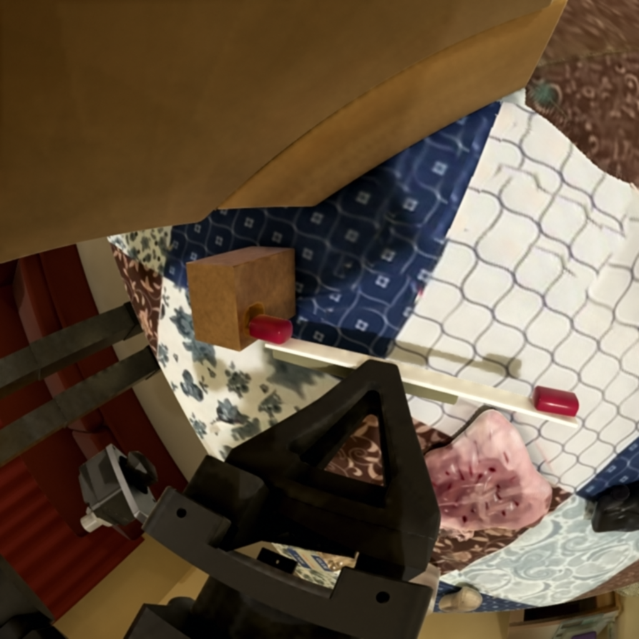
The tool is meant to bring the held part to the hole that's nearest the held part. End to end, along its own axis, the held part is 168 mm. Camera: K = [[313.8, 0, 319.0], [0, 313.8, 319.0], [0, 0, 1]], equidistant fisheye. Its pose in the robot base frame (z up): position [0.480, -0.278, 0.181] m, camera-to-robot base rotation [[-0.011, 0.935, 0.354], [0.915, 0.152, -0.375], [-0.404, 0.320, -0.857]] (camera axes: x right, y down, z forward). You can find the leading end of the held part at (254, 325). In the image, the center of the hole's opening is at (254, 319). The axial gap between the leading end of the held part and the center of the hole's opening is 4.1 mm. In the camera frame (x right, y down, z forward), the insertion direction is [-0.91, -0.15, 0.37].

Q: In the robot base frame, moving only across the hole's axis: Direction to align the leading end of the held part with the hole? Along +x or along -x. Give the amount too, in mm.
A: 0.6 mm -x

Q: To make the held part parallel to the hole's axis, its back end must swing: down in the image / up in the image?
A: Up

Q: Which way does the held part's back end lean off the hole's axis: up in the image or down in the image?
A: Down

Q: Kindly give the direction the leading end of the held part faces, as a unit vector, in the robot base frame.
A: [-0.06, -1.00, -0.01]

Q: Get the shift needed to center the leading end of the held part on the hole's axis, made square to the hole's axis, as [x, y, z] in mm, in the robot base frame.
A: [-0.6, 0.0, -5.4]

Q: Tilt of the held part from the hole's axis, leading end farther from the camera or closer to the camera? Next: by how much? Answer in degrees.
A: 1° closer

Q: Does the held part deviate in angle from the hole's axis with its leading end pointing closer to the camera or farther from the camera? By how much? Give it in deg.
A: 1° closer

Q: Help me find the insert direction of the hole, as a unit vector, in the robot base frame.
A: [0.00, -1.00, 0.00]

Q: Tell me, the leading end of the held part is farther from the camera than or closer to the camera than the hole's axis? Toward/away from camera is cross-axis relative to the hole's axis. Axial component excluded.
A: Closer

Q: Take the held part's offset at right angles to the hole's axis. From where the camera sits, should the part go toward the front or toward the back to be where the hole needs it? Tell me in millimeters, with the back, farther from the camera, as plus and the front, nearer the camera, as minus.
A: +4.6 mm

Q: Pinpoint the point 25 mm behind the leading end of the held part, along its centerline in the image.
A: (295, 335)

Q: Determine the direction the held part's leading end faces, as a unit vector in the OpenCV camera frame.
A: [-0.91, -0.21, 0.36]

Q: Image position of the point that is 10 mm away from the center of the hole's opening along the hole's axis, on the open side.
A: (269, 322)

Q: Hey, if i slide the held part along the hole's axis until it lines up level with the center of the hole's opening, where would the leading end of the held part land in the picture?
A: (248, 323)
